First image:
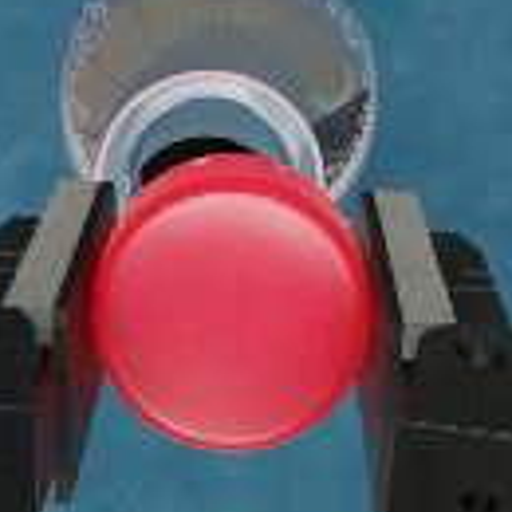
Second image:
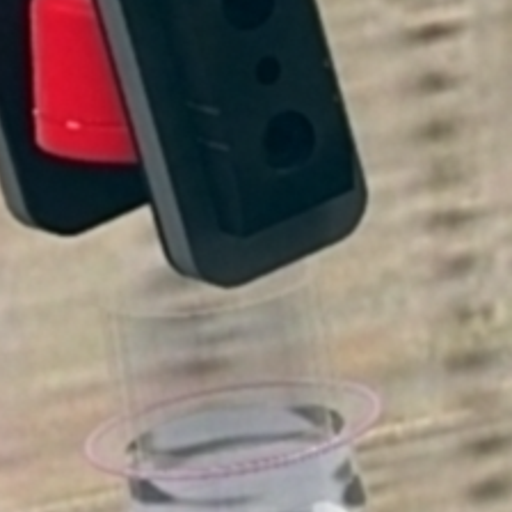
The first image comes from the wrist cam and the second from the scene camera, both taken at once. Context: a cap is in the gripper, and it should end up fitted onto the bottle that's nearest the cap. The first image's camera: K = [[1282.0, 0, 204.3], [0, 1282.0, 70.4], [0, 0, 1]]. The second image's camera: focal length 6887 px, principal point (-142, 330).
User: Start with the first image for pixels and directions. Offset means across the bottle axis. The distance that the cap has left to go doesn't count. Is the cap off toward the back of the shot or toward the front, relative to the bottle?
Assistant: Toward the back
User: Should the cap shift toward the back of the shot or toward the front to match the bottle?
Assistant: Toward the front
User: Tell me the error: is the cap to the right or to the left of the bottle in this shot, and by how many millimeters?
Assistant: To the right, 3.7 millimeters
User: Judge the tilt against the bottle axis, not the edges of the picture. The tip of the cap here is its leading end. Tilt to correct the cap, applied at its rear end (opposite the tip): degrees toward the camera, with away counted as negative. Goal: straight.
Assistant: -6°
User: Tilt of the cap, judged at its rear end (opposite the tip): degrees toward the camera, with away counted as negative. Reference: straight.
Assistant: 6°
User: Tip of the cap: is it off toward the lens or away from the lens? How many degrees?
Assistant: Away from the lens, 6°
